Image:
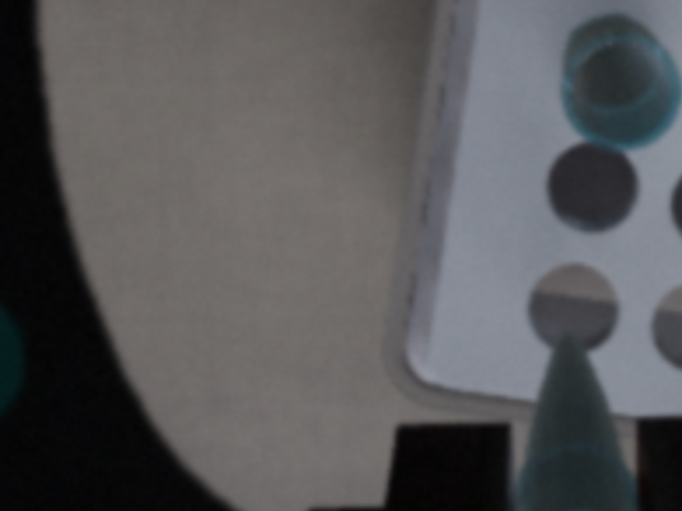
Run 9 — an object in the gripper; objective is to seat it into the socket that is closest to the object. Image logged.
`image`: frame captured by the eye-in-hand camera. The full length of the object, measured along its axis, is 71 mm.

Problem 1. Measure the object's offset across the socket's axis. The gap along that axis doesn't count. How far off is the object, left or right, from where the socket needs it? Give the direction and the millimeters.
0.6 mm left

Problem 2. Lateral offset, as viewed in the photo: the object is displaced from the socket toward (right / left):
Left

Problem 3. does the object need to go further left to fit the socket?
no

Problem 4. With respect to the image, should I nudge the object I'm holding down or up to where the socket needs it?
up

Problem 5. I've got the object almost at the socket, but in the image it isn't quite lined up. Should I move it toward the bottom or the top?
top
